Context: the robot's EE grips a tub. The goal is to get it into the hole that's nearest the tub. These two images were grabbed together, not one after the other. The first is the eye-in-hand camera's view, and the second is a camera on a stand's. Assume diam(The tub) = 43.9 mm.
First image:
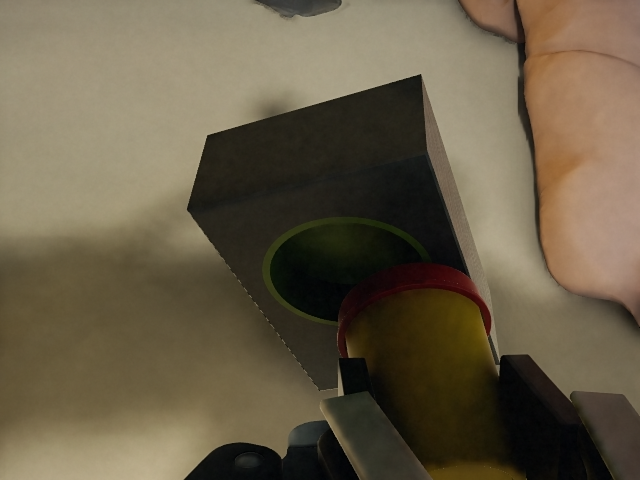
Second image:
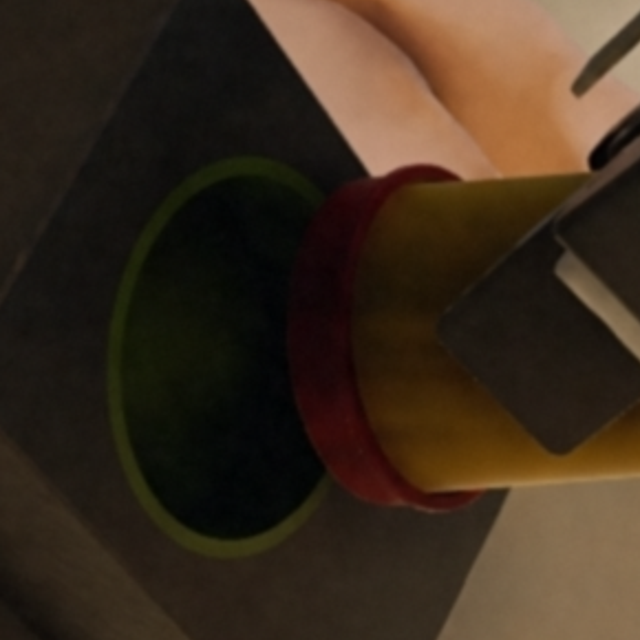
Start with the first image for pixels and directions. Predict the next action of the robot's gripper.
Swing the tub's tail end 8 degrees left and 4 degrees away from the camera, pivoting on its leading end. Move the tub 17.9 mm left and 9.7 mm towards the camera. Then slide it straight in.
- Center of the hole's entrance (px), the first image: (347, 276)
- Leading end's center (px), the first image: (408, 311)
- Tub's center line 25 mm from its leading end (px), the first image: (425, 382)
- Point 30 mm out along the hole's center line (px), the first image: (343, 366)
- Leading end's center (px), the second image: (377, 342)
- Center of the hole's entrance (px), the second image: (245, 359)
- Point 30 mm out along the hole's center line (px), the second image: (439, 378)
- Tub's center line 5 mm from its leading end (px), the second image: (409, 340)
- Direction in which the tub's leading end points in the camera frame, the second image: [-0.85, 0.01, 0.53]
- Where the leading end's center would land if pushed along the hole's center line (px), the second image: (346, 339)
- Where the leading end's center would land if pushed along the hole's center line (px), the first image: (408, 297)
